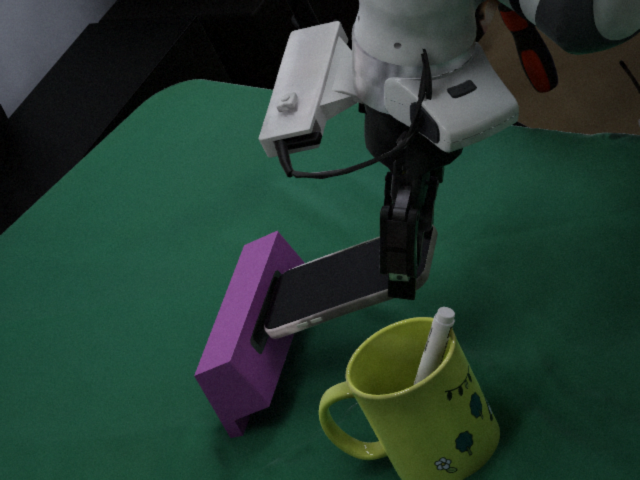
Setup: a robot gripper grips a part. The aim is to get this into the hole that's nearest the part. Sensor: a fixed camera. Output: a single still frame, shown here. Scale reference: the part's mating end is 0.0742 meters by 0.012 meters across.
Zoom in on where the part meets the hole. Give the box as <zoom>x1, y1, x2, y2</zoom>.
<zoom>170, 110, 490, 430</zoom>
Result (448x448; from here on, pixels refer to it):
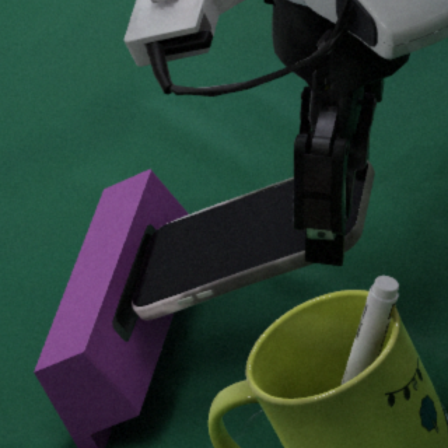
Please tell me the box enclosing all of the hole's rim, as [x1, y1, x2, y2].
[117, 234, 159, 331]
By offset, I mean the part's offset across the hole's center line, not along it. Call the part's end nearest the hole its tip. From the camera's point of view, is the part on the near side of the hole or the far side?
The far side.
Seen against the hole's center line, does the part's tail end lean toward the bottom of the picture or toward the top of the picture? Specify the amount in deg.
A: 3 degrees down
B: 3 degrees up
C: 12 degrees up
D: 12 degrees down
A
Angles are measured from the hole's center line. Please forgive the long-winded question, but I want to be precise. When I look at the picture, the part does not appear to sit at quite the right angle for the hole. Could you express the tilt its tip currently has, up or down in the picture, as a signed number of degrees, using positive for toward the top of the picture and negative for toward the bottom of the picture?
+3°
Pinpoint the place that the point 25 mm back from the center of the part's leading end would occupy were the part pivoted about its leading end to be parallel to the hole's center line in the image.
(177, 262)
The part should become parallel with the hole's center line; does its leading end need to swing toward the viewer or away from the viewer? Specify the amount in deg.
4 degrees away
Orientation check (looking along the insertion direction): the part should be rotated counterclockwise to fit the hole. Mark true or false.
False
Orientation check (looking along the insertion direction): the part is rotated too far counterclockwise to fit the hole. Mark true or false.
True
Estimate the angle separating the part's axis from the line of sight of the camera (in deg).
60
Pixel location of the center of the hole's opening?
(138, 282)
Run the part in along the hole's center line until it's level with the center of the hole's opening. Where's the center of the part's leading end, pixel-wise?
(139, 278)
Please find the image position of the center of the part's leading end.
(143, 276)
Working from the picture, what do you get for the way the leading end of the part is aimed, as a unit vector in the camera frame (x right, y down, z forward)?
[-0.83, 0.30, 0.47]
